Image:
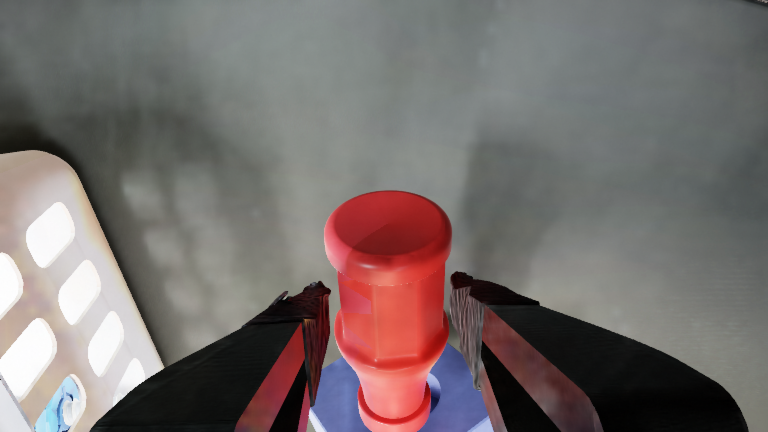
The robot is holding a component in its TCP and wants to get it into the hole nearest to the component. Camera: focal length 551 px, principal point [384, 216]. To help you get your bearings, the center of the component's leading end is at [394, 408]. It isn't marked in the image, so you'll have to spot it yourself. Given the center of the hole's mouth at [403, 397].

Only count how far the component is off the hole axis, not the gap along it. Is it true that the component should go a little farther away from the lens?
Yes

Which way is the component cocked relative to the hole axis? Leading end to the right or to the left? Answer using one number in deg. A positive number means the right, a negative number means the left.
-12

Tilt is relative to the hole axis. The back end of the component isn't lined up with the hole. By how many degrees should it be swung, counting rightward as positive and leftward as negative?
-12°

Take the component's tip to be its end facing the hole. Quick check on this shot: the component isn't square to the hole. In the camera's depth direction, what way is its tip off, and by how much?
Away from the camera, 13°

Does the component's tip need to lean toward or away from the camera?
It needs to lean toward the camera.
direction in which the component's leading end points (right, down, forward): [0.03, 0.81, 0.59]
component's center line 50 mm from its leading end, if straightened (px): [345, 283]
